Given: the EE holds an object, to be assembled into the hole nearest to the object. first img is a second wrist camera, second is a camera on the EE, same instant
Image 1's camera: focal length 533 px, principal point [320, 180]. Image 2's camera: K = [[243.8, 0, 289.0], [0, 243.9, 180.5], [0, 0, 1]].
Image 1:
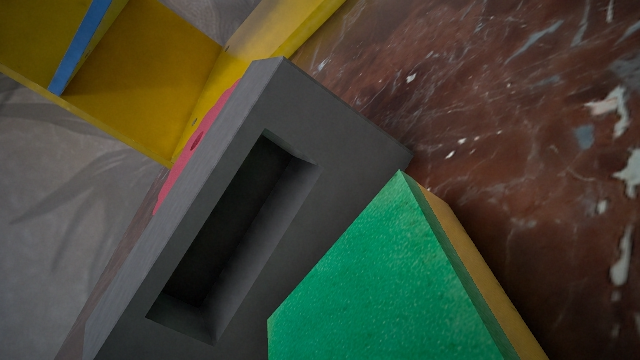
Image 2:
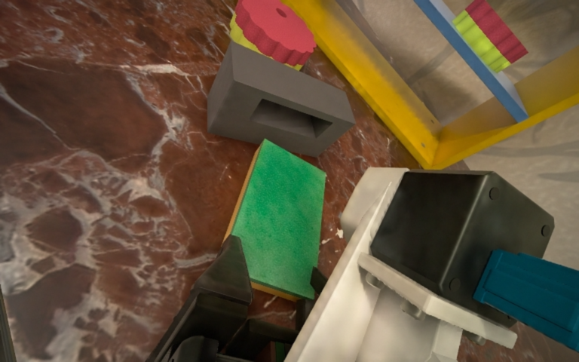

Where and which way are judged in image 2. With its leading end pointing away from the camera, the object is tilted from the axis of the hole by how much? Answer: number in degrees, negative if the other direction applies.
15
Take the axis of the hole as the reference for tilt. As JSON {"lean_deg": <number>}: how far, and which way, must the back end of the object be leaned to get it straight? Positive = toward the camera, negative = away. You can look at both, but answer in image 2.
{"lean_deg": -15}
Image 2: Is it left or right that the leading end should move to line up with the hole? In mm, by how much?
Right, 8.4 mm
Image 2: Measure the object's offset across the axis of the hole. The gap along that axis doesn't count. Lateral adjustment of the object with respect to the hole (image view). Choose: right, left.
Right
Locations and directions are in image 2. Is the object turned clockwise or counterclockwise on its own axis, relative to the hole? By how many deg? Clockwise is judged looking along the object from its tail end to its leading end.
Counterclockwise, 1°
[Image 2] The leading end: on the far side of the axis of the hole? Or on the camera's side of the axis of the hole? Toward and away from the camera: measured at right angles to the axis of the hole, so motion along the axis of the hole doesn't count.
Far side
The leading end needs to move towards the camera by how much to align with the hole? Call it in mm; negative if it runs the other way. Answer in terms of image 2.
32.7
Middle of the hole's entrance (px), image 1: [238, 239]
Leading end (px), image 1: [354, 263]
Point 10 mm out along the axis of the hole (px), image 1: [245, 247]
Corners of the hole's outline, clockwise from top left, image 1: [264, 126], [325, 167], [213, 347], [144, 317]
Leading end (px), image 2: [291, 162]
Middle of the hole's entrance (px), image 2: [292, 121]
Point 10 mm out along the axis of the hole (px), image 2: [294, 130]
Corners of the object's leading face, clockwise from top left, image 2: [264, 138], [326, 172], [313, 182], [254, 151]
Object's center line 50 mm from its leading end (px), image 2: [281, 205]
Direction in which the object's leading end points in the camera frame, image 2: [0.16, -0.77, 0.62]
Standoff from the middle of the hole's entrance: 21.2 mm
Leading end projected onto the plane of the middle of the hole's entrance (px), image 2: [287, 144]
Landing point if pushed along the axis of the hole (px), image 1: [329, 244]
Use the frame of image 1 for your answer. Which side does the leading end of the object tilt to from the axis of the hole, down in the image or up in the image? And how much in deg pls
Up, 17°
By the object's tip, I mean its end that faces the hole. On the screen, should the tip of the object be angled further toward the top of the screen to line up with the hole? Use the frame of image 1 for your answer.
No
